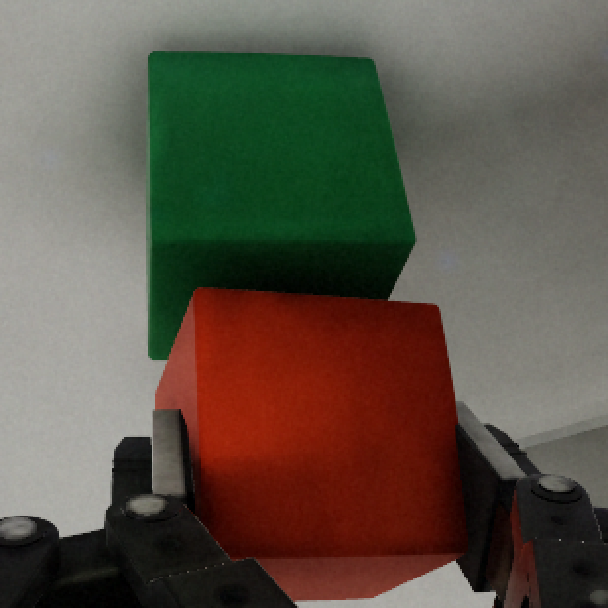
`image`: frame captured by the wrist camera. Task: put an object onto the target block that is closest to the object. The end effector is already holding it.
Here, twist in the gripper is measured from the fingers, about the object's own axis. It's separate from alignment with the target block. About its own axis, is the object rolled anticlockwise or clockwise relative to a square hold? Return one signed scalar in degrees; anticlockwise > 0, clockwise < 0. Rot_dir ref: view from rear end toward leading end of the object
-9.3
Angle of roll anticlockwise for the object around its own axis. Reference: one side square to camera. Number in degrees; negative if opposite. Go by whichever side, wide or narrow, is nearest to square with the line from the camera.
-18.6
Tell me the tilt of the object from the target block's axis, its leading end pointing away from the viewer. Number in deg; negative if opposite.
-1.0
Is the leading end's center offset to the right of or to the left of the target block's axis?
Right
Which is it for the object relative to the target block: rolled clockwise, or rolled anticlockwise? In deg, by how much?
7.2 deg clockwise
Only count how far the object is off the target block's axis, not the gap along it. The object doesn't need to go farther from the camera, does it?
No, it doesn't.
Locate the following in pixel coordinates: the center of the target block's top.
(270, 308)
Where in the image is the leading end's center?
(286, 349)
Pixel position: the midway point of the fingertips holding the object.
(305, 447)
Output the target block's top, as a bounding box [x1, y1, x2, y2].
[146, 239, 420, 362]
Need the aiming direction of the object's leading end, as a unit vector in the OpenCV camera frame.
[-0.01, -0.89, 0.45]
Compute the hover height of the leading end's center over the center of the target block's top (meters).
0.0046
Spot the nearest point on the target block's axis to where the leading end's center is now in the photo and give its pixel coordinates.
(272, 328)
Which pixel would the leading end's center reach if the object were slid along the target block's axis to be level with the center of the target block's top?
(285, 330)
